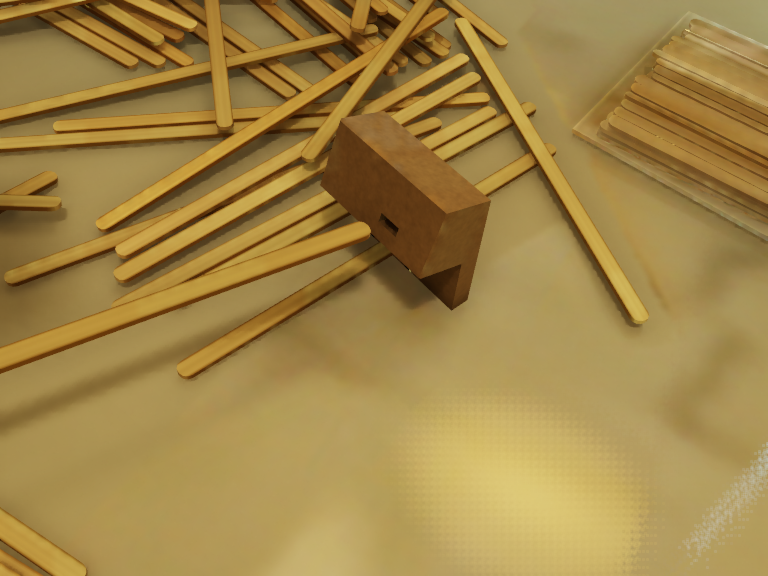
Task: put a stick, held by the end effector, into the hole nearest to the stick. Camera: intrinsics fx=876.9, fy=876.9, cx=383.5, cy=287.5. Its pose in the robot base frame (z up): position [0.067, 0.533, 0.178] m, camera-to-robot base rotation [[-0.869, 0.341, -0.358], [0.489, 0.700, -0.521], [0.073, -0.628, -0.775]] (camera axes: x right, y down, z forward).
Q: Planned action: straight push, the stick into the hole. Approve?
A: Not yet. Tilt the stick's rear end 3° toward the top of the picture and 16° nearer to the camera, pivoting on its leading end. Shift the stick 1 mm toward the bottom of the picture and 1 mm further from the camera. Then slide it straight in.
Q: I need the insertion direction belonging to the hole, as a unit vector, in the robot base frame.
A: [-0.94, -0.18, -0.30]
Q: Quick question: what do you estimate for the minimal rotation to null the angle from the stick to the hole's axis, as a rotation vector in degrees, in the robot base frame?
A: [0, -14, 8]
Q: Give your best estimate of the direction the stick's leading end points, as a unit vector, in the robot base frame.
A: [-1.00, -0.04, -0.06]
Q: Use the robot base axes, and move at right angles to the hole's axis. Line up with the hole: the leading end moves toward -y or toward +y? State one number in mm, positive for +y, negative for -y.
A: 0
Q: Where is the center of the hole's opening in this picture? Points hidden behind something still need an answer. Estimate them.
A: [388, 224]
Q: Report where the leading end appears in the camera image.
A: [368, 228]
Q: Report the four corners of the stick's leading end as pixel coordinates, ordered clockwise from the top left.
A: [363, 219], [374, 232], [373, 236], [362, 223]
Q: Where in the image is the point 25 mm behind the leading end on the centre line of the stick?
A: [270, 263]
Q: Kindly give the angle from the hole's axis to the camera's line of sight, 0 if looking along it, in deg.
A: 47
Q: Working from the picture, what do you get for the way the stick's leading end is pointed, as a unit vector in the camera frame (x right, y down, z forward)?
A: [0.84, -0.33, 0.42]
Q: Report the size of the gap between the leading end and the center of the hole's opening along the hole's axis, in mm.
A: 7
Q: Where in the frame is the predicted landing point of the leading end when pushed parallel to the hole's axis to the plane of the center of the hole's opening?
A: [390, 221]
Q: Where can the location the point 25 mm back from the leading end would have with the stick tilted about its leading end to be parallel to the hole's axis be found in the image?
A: [282, 253]
